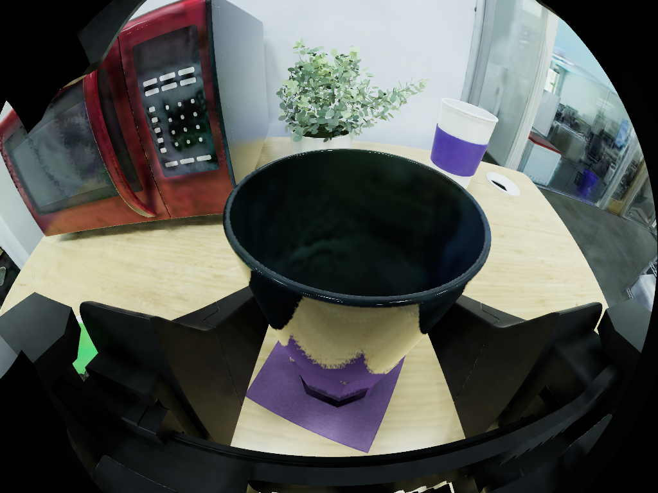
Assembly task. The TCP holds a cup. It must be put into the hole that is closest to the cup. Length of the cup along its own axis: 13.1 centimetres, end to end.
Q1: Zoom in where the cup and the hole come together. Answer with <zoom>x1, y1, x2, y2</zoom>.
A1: <zoom>220, 110, 540, 430</zoom>
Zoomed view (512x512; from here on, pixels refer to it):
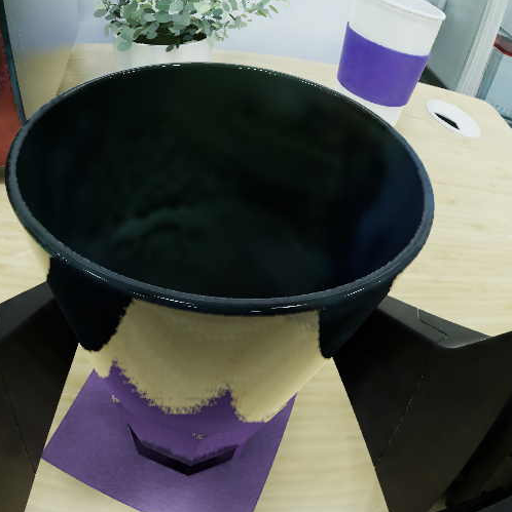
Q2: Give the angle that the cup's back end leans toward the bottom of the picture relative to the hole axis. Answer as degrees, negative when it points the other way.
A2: -6
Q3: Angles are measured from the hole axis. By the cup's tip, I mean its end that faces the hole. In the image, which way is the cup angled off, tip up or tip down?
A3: Tip down
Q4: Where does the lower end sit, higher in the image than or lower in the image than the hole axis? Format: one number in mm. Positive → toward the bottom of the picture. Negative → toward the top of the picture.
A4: 0.0
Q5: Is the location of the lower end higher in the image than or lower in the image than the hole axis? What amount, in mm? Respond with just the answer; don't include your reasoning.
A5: 0.0 mm
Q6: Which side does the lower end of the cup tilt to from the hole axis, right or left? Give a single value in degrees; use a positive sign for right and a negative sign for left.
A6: 1
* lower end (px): [191, 407]
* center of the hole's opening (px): [190, 409]
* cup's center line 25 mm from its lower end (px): [194, 385]
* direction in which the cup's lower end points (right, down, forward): [-0.02, 0.74, 0.67]
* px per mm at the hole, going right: 2.3
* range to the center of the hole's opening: 17.8 cm
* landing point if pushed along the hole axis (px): [190, 409]
